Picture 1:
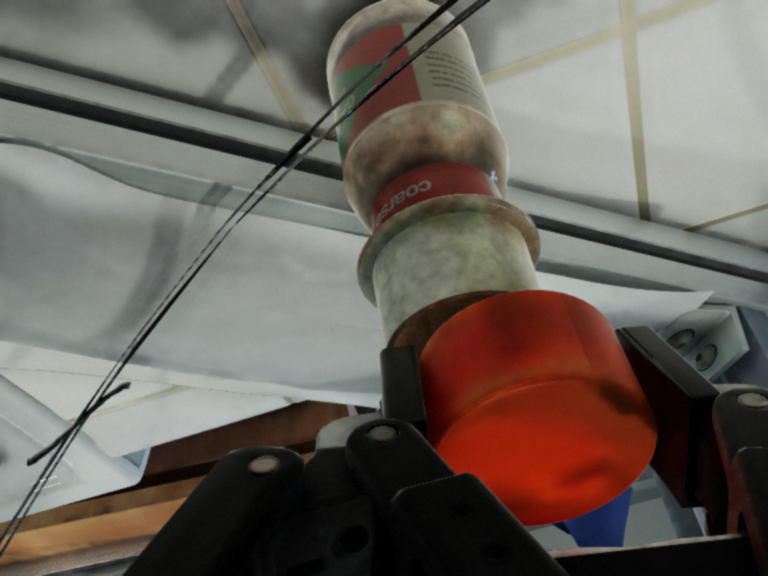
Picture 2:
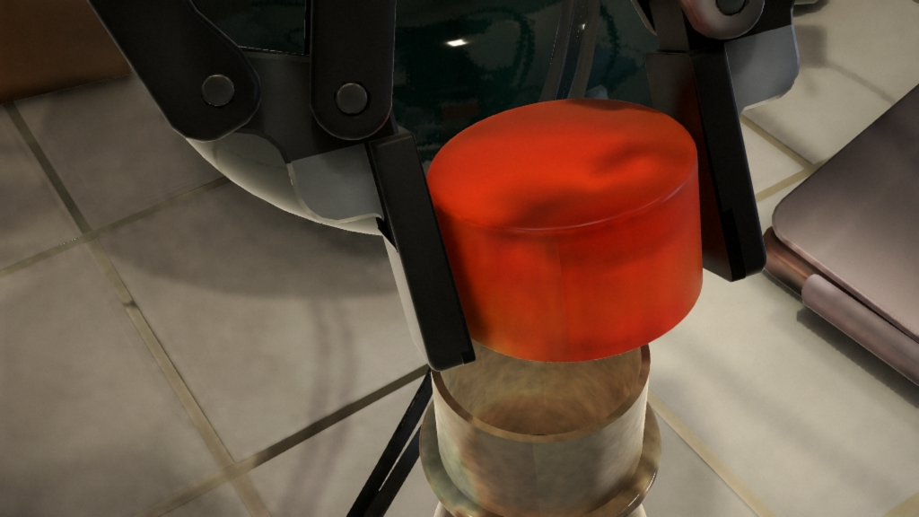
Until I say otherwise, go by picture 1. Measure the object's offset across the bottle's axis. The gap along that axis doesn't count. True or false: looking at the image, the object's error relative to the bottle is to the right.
True
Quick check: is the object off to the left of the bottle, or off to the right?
It's off to the right.
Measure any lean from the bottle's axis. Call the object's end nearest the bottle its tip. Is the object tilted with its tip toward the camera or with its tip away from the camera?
It's tilted 12.5° with its tip away from the camera.
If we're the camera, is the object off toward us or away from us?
toward us
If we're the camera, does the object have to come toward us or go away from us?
away from us
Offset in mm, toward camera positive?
2.5 mm
